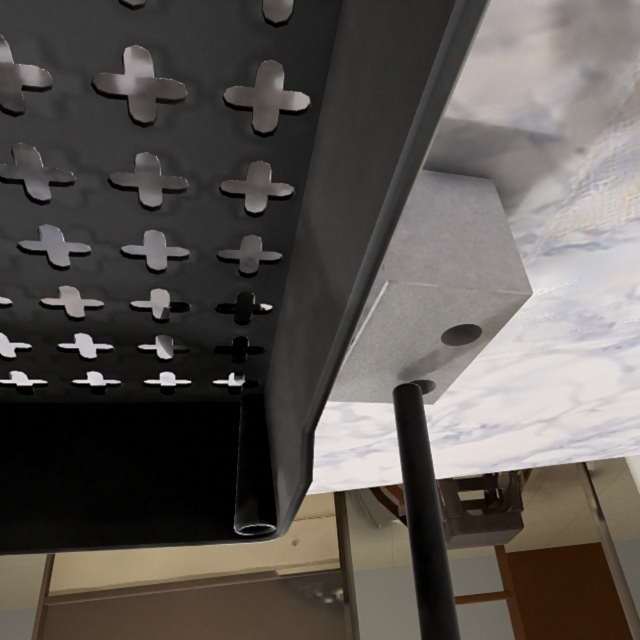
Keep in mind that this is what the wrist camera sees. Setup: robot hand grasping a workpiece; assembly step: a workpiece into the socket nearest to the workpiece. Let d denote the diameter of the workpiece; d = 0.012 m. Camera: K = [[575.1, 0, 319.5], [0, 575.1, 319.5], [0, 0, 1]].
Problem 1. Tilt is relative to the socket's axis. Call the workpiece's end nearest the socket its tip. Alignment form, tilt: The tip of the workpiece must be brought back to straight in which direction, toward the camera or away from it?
The tip must be brought back 7° toward the camera.
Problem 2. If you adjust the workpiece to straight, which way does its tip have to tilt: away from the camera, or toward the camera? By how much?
Toward the camera, 7 degrees
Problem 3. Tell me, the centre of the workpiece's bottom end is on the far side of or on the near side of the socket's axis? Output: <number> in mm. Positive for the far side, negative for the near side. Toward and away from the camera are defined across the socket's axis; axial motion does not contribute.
-13.1
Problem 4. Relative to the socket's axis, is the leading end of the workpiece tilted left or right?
Right
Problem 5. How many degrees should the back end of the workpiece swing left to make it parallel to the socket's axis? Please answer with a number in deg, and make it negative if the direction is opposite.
-2
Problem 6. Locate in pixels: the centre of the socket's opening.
(418, 388)
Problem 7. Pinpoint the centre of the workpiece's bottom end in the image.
(406, 390)
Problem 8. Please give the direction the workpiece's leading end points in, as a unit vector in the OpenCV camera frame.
[-0.02, -0.76, 0.65]
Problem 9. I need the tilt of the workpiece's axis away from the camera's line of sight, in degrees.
57
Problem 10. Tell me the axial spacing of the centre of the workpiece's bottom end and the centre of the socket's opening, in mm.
6.5
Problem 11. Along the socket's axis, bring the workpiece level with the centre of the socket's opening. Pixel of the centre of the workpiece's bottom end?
(403, 376)
